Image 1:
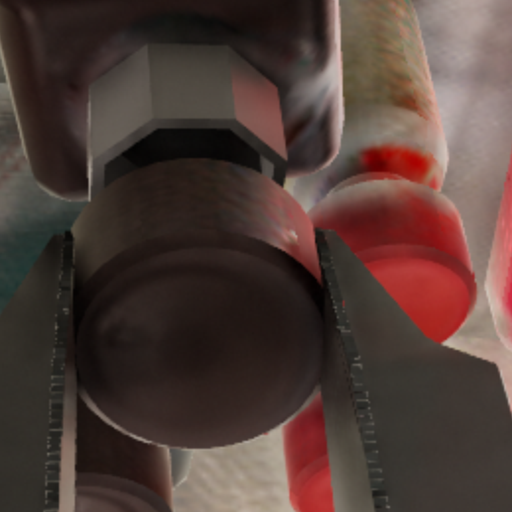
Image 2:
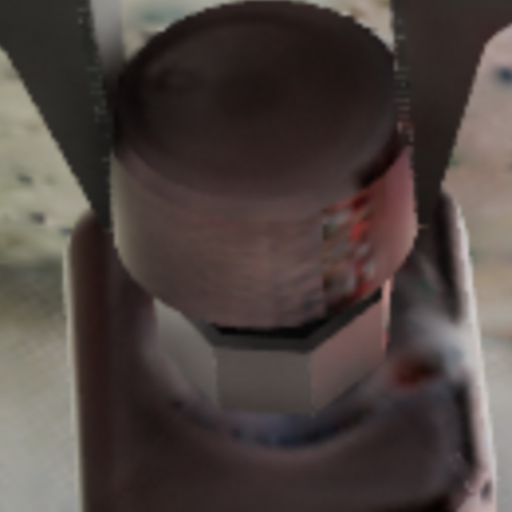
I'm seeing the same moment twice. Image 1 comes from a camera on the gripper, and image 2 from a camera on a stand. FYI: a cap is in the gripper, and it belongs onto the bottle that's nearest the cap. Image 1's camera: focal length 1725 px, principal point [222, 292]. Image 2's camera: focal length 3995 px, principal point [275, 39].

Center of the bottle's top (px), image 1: [187, 190]
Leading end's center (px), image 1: [192, 266]
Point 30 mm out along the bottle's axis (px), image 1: [207, 412]
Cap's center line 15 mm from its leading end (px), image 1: [198, 352]
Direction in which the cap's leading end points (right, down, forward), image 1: [-0.06, -0.58, 0.81]
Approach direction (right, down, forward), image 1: [-0.08, -0.76, 0.65]
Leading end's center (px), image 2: [266, 220]
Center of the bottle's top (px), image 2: [272, 250]
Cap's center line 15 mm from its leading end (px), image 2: [257, 98]
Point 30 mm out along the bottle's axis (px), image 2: [259, 71]
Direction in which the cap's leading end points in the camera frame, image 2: [0.05, 0.73, 0.68]
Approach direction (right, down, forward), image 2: [0.04, 0.55, 0.83]
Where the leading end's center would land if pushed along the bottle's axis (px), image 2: [270, 271]
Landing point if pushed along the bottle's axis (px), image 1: [186, 204]
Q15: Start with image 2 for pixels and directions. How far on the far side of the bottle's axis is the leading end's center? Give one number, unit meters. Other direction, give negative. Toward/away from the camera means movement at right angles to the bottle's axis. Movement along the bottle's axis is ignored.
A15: -0.002
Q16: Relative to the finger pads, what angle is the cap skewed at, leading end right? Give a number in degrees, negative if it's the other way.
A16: 0
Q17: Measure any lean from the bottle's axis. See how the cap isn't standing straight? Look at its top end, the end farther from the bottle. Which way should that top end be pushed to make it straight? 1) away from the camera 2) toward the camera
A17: 2
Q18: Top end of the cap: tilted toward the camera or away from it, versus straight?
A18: Away
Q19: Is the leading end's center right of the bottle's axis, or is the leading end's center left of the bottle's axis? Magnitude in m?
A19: 0.000 m
